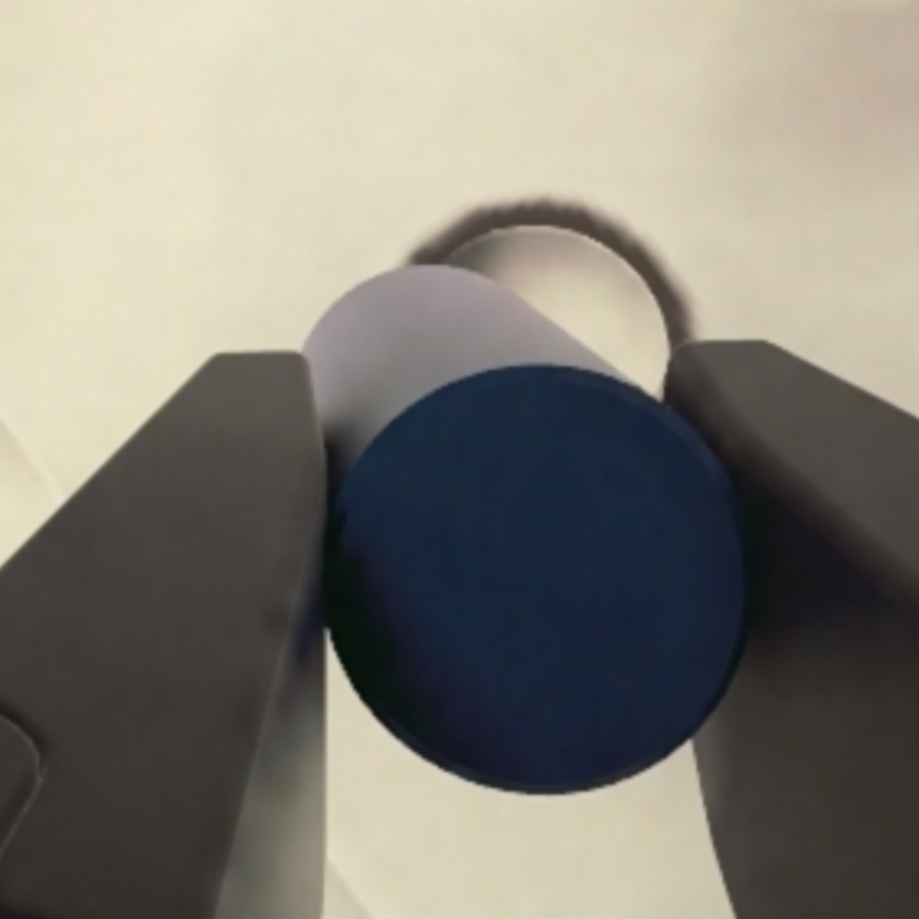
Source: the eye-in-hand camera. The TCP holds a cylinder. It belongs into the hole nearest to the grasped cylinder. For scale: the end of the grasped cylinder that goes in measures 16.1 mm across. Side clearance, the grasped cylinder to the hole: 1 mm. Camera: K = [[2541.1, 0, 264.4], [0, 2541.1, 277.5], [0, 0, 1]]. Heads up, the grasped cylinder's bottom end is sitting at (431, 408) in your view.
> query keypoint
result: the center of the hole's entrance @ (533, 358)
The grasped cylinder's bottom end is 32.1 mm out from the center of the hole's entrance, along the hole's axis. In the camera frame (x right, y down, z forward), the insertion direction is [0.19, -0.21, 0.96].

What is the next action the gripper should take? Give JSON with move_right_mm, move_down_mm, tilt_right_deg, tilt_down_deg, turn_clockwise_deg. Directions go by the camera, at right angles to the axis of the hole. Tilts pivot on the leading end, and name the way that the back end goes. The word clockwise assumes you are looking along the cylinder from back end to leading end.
{"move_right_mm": 3.0, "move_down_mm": 5.1, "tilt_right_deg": -12, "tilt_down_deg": 8, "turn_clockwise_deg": 0}
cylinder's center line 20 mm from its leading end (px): (466, 462)
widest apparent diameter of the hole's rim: 270 px
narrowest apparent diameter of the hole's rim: 257 px
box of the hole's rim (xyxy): [402, 226, 667, 486]
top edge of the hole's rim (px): (537, 226)
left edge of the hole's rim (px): (400, 352)
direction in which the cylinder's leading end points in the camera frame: [-0.02, -0.08, 1.00]
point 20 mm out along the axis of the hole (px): (505, 439)
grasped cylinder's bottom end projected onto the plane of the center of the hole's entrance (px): (490, 282)
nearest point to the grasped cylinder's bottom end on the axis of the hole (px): (485, 499)
